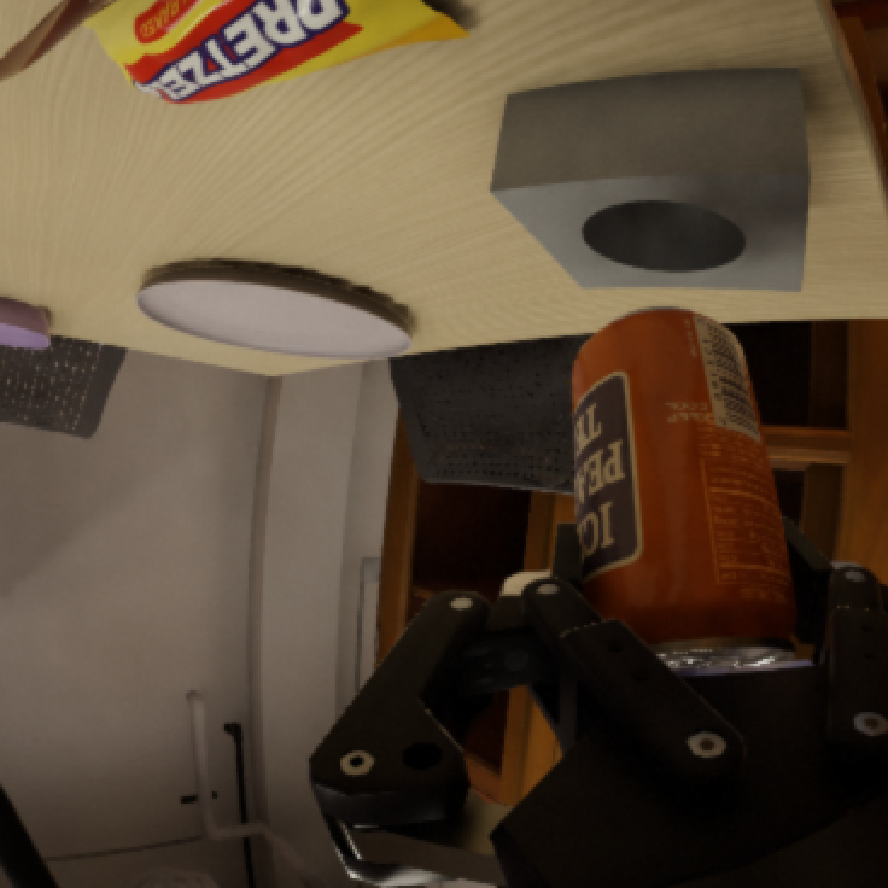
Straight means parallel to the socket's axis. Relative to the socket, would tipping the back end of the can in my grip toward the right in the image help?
No

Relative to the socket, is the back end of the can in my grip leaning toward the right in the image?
Yes

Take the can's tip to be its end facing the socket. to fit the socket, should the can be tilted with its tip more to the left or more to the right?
right

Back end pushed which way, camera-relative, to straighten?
Away from the camera.
